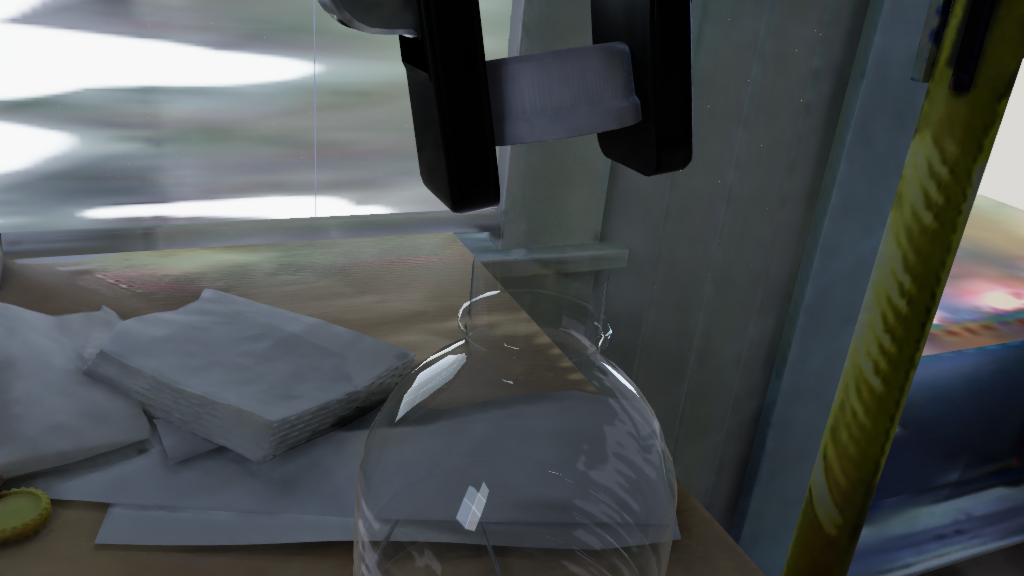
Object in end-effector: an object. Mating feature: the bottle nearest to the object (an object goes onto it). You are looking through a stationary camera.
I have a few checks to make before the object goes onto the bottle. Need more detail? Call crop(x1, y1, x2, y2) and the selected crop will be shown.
crop(300, 20, 780, 500)
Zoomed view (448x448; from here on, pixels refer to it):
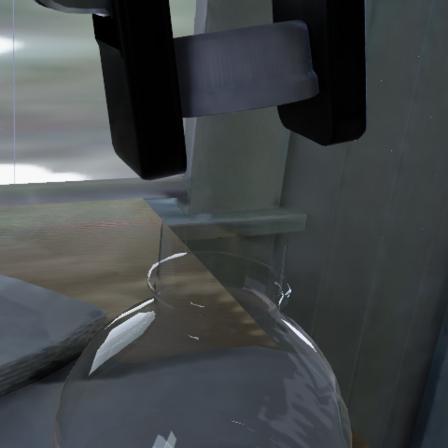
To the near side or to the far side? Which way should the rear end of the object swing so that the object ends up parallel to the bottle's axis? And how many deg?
near side, 8.2 deg
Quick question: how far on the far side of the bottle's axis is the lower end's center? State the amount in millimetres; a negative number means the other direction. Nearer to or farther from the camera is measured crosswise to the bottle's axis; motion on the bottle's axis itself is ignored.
-2.0
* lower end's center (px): x=235, y=104
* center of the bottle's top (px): x=219, y=278
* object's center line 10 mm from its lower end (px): x=227, y=44
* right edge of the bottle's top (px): x=292, y=286
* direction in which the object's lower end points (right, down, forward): [0.14, 0.95, 0.26]
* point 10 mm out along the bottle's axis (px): x=225, y=229
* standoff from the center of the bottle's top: 33.9 mm
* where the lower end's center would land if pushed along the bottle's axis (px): x=215, y=282
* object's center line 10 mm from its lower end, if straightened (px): x=242, y=44
